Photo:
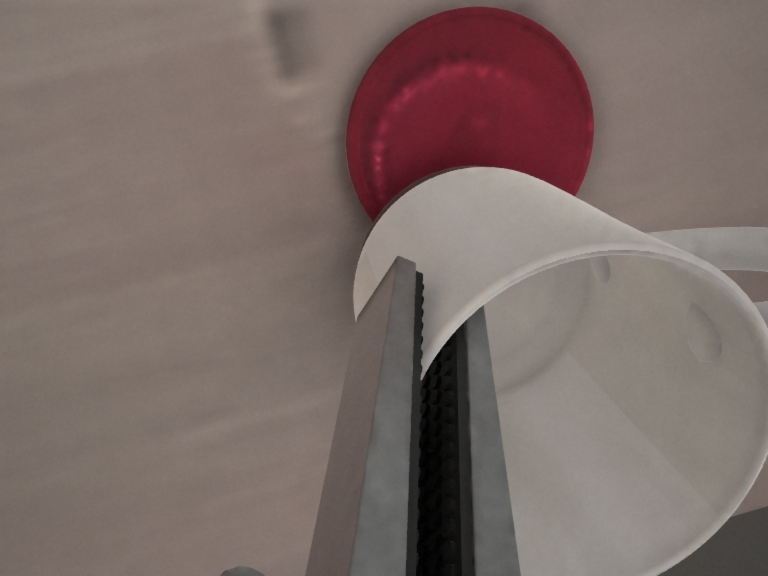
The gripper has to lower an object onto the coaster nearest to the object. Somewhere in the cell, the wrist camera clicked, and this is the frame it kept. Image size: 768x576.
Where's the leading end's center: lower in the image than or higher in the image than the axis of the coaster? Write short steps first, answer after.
Leading end at (464, 273), coaster at (473, 143)
Gap along the axis ≈ 12.3 mm
Pushed straight on, it lands at (455, 262)
Its miss has a component of 118.7 px down in the image
Scale that way ≈ 2.77 px/mm
Offset = 118.7 / 2.77 = 42.9 mm
Final answer: lower
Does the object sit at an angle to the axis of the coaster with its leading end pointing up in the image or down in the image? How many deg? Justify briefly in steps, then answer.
Leading end at (464, 273)
50 mm back along its center line: (509, 328)
If it were straight, that would be at (511, 329)
The difference has a component of 0.6 px up in the image
At about 3.23 px/mm, that's 0.6 / 3.23 = 0.2 mm
Its back end leans asin(0.2 / 50) = 0° that way
Final answer: 0°
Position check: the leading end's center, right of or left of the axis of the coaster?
left
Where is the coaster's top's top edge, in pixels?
(479, 5)
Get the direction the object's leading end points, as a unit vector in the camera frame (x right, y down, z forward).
[-0.16, -0.33, 0.93]
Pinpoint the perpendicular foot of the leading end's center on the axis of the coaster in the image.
(484, 149)
